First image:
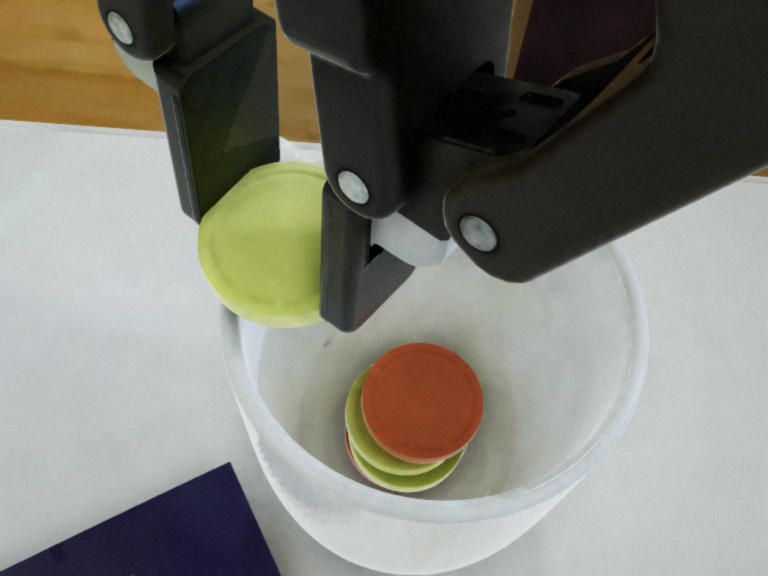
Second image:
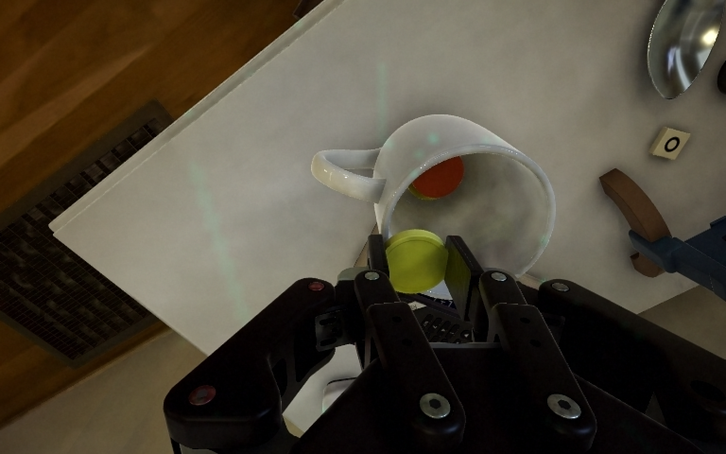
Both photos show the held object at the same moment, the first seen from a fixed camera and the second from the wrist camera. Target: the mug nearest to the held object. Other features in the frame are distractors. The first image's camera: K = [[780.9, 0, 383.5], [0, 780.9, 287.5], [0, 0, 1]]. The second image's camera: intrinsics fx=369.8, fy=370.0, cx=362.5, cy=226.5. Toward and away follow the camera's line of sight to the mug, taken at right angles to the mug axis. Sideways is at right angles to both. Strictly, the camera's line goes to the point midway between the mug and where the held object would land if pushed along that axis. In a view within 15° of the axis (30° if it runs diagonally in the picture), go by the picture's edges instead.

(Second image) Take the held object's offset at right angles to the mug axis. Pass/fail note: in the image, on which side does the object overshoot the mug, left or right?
Left
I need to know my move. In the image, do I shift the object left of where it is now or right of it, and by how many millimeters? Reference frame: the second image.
Right of it, 28.8 mm
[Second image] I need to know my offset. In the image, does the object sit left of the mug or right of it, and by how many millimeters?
Left of it, 28.8 mm
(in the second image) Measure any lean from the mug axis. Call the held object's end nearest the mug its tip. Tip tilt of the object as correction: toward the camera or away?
As correction, the tip should be tilted 2° away from the camera.
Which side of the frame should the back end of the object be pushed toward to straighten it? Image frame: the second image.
Right
